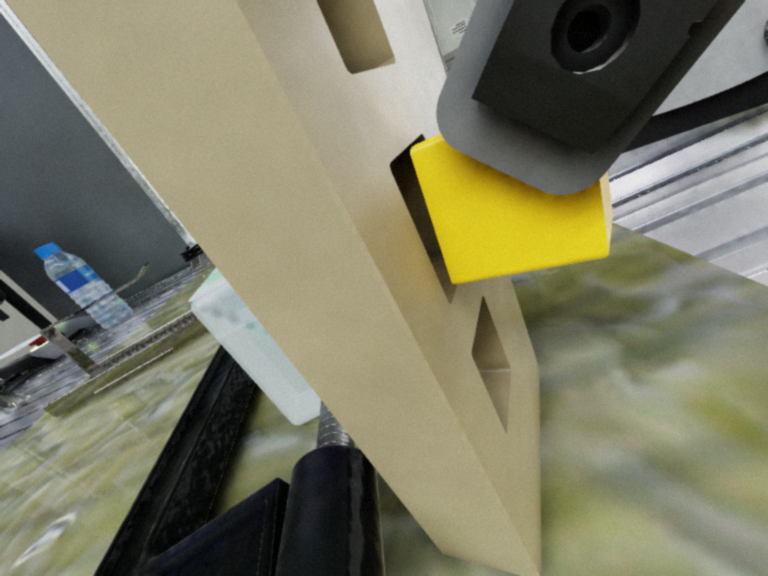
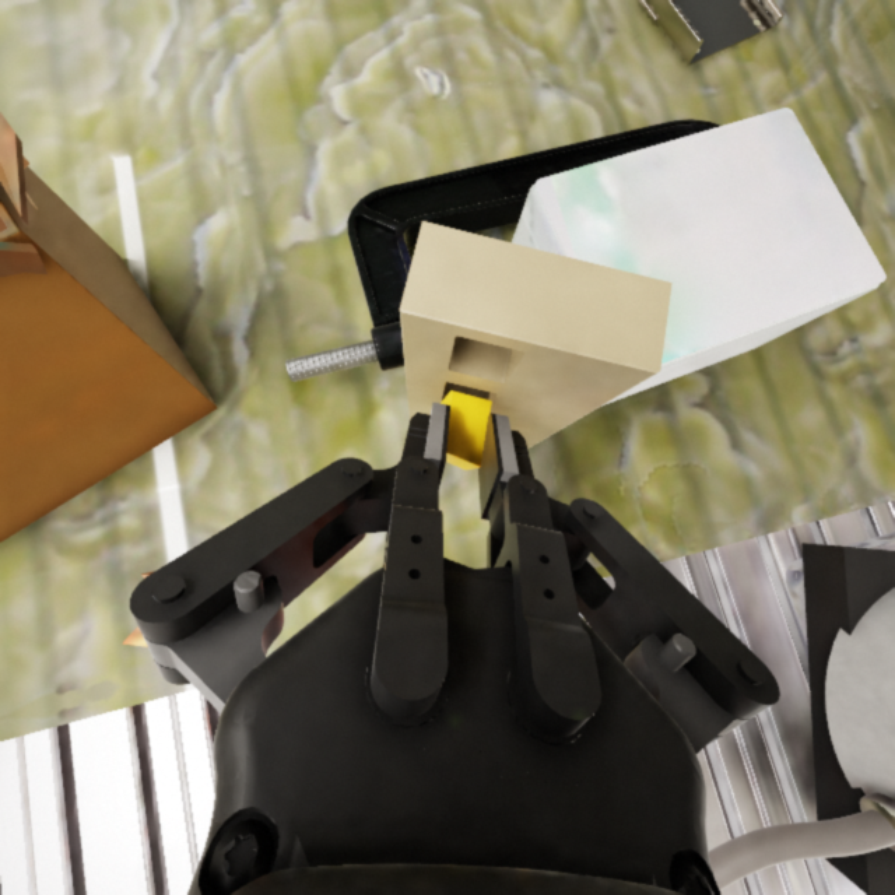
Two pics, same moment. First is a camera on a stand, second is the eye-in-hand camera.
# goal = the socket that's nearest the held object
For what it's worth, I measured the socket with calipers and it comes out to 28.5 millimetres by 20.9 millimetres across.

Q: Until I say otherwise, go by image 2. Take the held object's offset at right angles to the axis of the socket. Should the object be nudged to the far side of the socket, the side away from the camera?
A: Yes
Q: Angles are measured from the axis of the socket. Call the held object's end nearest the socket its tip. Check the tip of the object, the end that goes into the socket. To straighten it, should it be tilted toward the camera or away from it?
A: Away from it
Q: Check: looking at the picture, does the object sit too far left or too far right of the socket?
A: Too far left
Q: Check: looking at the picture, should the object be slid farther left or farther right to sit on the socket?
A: Farther right
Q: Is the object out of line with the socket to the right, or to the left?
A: left
